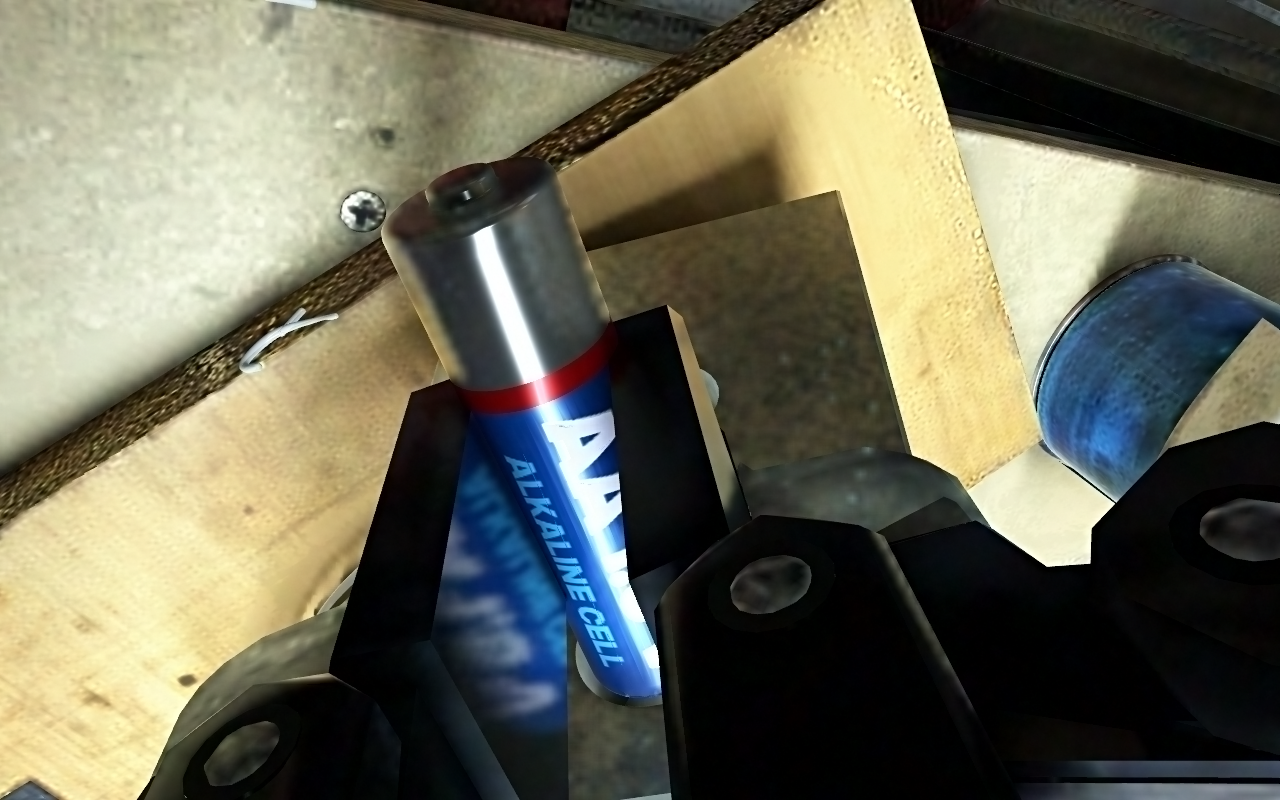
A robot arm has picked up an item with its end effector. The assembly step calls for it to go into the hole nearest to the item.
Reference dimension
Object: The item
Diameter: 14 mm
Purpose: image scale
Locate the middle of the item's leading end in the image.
(659, 645)

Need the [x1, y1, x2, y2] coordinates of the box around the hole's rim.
[575, 572, 732, 706]

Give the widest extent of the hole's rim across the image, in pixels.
163 px

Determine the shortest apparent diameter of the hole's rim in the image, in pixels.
126 px

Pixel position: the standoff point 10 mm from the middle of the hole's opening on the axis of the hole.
(626, 577)

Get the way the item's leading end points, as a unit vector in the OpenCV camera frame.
[0.31, 0.81, 0.50]

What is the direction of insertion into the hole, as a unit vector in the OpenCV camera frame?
[0.28, 0.75, 0.59]

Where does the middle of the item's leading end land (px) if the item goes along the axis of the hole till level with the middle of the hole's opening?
(681, 694)

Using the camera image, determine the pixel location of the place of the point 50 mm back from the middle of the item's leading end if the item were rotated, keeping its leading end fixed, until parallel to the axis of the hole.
(464, 208)

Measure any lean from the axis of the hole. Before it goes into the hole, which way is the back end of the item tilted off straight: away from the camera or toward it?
The back end is tilted 6.5° away from the camera.

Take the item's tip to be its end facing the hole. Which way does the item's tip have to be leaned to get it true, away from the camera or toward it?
Away

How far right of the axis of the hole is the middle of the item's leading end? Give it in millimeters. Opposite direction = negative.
0

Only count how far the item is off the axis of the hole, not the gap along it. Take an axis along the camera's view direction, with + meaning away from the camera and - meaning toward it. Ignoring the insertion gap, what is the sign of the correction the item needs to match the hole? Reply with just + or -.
+

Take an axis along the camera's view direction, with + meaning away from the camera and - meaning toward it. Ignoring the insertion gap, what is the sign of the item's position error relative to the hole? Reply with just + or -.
-
